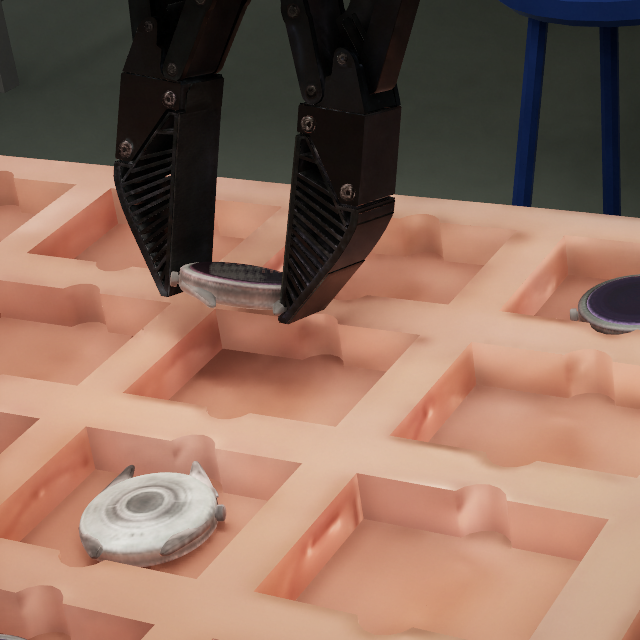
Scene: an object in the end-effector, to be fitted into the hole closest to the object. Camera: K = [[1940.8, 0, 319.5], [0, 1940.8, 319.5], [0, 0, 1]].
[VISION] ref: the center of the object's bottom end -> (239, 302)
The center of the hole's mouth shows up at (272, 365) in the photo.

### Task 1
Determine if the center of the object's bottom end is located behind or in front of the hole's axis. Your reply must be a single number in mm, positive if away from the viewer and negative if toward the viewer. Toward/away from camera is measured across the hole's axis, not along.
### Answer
+24.5

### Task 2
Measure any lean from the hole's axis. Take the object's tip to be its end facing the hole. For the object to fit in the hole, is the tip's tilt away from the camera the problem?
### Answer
No

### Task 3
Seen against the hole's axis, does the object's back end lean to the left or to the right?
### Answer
Right

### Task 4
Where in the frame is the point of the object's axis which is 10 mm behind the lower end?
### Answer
(242, 273)

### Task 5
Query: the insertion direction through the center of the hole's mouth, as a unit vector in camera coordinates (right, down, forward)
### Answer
[0.14, 0.88, 0.45]

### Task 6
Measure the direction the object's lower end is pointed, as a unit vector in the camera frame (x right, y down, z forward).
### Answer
[-0.14, 0.97, 0.18]

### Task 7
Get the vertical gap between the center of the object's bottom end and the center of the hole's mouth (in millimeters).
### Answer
12.7

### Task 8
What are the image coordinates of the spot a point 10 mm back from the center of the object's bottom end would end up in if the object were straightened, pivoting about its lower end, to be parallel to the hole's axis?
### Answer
(234, 275)

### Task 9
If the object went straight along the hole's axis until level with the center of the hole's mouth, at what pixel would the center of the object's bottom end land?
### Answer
(245, 335)
